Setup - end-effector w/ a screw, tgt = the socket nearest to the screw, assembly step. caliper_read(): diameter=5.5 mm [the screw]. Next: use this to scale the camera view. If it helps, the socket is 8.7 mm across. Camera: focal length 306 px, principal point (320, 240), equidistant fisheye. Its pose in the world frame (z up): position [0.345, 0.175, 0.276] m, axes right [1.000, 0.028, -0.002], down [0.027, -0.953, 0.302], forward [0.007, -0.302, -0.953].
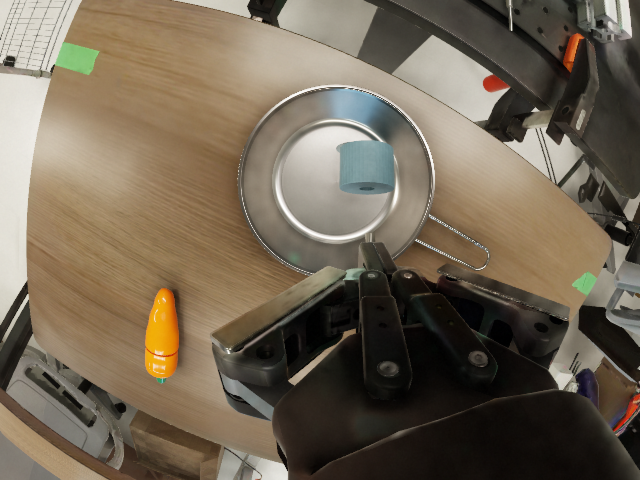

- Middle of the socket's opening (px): (366, 188)
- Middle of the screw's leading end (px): (370, 233)
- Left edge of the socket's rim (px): (359, 188)
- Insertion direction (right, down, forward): [0.03, -1.00, 0.06]
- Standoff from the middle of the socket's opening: 25.5 mm
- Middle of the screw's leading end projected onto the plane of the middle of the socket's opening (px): (370, 189)

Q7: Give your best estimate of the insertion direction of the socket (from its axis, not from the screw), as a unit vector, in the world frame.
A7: [0.00, 0.93, -0.36]

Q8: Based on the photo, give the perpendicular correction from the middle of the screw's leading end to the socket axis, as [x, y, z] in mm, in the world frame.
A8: [-2.0, 0.1, 0.2]

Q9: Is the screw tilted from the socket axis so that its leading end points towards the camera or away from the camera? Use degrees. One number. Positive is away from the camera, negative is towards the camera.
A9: +2

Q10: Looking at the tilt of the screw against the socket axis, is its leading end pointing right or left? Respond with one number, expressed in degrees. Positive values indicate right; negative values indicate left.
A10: -3

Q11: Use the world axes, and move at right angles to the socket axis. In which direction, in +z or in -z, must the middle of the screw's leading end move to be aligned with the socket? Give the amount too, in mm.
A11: Hard to tell from this view: probably between 8.0 mm -z and 2.0 mm +z. I'd look again from closer, or from another side.

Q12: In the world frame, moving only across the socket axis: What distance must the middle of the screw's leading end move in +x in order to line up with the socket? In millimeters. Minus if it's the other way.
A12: -2.0

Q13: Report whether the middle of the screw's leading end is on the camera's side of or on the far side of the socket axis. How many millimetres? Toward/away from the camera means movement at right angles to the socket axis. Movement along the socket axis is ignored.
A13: Hard to tell from this view: probably between 7.0 mm to the camera's side and 4.0 mm to the far side. I'd look again from closer, or from another side.
